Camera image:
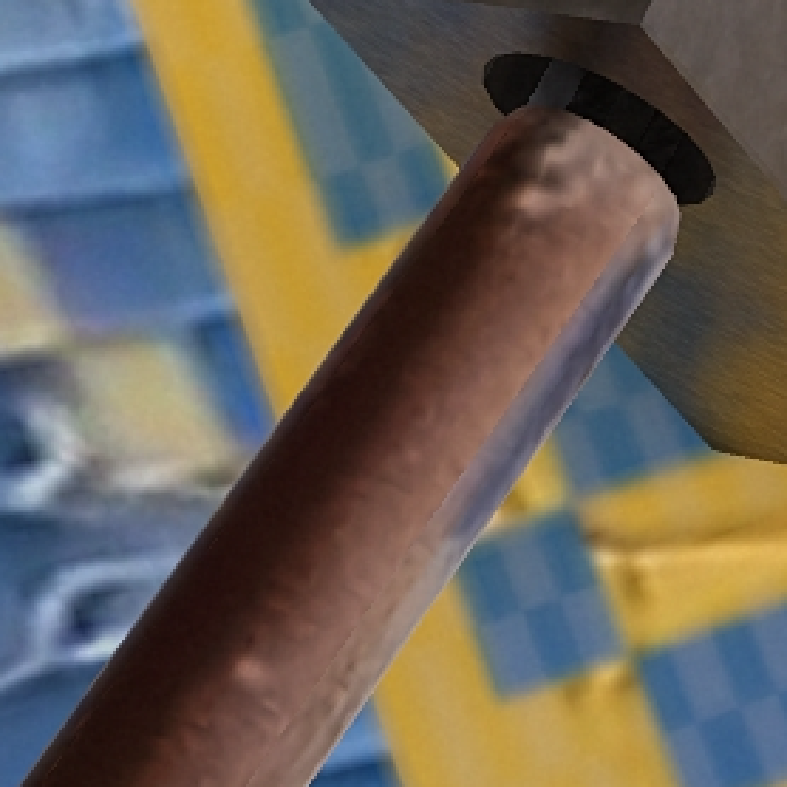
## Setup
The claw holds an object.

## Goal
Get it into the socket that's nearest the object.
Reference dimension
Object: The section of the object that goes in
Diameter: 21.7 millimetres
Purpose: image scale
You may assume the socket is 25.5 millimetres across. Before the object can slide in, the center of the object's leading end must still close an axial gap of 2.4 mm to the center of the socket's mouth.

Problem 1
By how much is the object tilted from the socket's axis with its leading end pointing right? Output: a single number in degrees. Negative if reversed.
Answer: 5
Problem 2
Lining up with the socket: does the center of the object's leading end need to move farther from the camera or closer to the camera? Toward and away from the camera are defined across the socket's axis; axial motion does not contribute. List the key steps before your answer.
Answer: Leading end at [594, 171], socket at [598, 129]
Gap along the axis ≈ 2.4 mm
Pushed straight in, it lands at [605, 152]
Its miss has a component of 16.4 px farther from the camera
Scale that way ≈ 3.74 px/mm
Offset = 16.4 / 3.74 = 4.4 mm
So: closer
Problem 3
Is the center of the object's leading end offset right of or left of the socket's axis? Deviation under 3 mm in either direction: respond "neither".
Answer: neither
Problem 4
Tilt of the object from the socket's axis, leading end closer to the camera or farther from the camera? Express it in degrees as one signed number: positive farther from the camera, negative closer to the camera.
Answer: 2
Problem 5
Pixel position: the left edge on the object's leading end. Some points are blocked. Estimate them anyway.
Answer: [506, 112]
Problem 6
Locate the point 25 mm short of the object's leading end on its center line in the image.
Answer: [458, 366]
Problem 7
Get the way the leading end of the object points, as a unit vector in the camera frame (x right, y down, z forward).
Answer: [0.52, -0.73, 0.44]
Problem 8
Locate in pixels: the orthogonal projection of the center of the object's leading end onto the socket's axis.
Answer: [587, 149]
